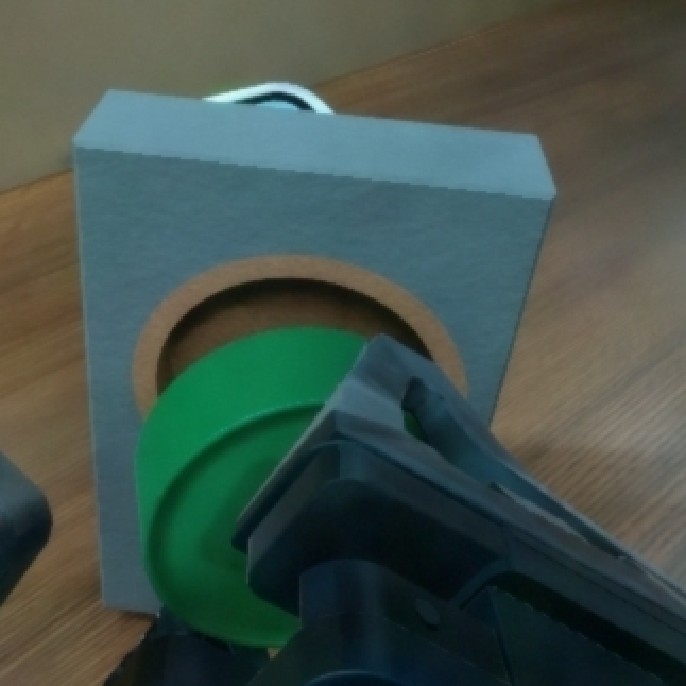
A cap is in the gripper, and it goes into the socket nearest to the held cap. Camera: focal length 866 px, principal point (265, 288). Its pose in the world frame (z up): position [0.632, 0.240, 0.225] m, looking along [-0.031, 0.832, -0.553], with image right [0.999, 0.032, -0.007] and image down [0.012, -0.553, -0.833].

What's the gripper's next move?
Tilt the cap's rear end 16° to the left and 6° away from the viewer, pivoting on its leading end. Then push it straight in.

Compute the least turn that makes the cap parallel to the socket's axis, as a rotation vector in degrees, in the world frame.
[4, 0, -17]

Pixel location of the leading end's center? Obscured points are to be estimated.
(287, 456)

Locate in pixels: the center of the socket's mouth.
(296, 397)

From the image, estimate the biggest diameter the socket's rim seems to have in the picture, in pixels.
286 px

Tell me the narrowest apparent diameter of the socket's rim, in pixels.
218 px

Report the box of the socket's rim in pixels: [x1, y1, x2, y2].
[155, 277, 440, 497]

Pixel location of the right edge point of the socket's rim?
(438, 417)

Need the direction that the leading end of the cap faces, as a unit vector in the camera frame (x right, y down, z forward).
[-0.17, -0.48, 0.86]

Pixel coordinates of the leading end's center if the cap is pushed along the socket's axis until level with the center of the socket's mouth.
(295, 397)

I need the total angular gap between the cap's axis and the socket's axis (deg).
17°
